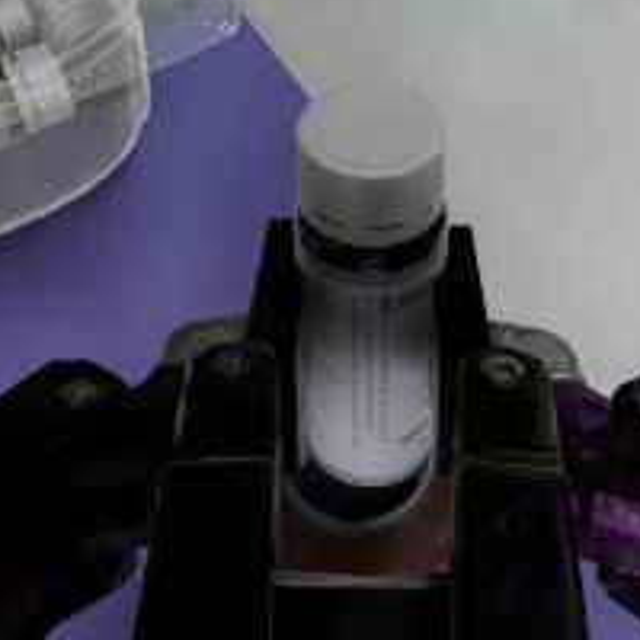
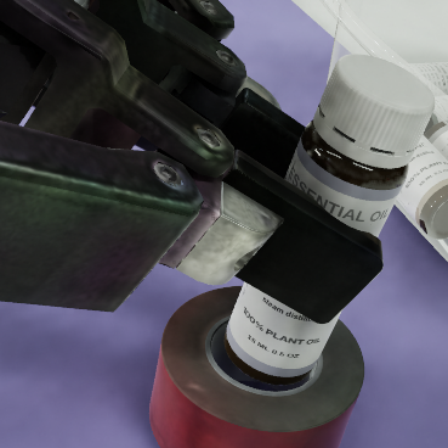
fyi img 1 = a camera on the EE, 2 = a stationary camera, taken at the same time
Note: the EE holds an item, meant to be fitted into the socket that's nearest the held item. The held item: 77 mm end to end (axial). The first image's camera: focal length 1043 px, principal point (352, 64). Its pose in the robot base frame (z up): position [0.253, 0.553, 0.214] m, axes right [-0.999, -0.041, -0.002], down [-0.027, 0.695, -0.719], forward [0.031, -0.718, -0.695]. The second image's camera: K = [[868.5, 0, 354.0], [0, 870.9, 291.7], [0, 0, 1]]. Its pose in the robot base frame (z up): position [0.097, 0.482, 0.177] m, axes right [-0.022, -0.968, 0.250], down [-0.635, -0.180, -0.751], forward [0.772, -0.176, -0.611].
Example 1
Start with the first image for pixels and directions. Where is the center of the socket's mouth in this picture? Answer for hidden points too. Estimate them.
(357, 448)
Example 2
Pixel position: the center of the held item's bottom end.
(370, 439)
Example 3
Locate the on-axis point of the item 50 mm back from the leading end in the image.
(370, 255)
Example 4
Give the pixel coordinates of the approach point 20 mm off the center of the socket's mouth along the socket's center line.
(357, 395)
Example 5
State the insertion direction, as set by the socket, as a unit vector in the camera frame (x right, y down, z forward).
[0.00, 0.72, 0.70]
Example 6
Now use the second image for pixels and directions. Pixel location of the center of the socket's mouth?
(264, 351)
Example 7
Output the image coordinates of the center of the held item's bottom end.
(268, 352)
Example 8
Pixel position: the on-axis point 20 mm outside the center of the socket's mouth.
(280, 291)
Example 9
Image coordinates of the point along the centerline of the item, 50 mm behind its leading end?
(339, 190)
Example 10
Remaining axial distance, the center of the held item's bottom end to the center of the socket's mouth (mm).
2 mm
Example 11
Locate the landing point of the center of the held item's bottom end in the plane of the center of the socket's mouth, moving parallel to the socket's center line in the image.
(266, 358)
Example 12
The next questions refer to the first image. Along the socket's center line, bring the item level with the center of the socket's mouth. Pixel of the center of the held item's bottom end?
(370, 445)
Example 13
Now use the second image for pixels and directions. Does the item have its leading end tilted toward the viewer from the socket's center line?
Yes
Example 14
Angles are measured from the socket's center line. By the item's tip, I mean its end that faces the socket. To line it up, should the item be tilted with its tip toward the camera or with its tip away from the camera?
Tilt it 1.5° with its tip away from the camera.
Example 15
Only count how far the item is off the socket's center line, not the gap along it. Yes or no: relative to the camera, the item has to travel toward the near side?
No
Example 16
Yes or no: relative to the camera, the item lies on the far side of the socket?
No
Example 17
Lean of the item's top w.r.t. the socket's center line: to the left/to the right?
Right
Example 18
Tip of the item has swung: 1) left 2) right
1
